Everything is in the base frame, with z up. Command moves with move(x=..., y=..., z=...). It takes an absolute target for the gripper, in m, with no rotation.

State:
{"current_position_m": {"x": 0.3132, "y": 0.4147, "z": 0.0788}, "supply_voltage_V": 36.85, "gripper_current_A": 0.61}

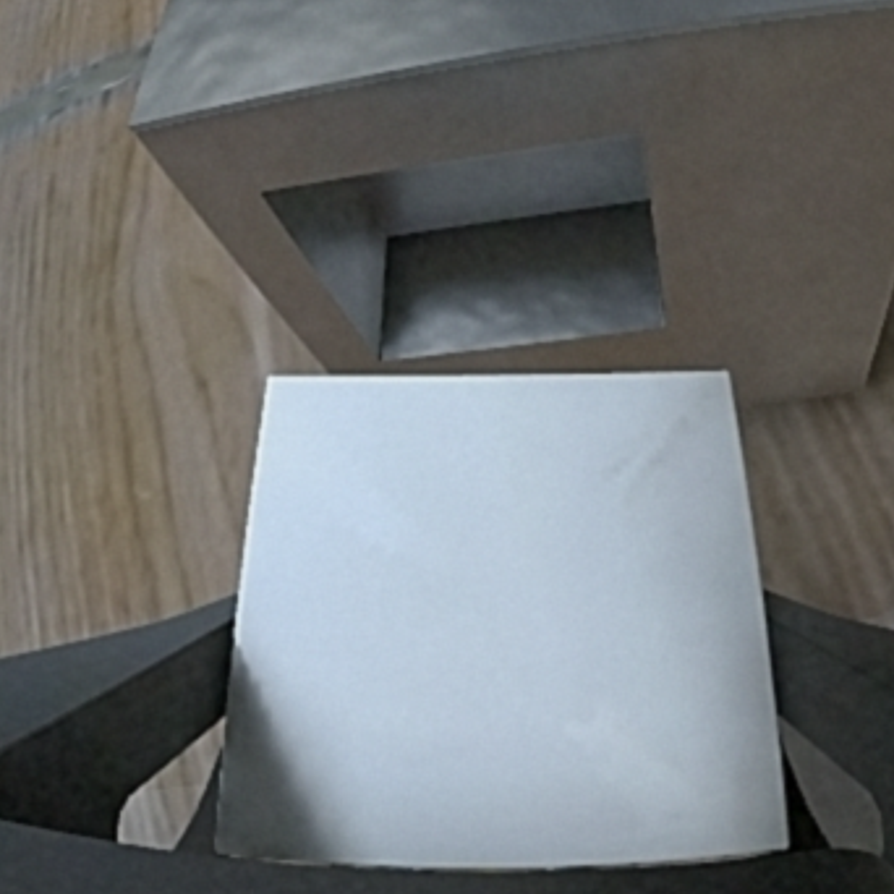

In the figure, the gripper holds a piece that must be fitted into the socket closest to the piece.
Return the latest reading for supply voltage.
36.85 V
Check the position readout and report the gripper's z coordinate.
0.0788 m
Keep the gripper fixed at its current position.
move(x=0.3132, y=0.4147, z=0.0788)
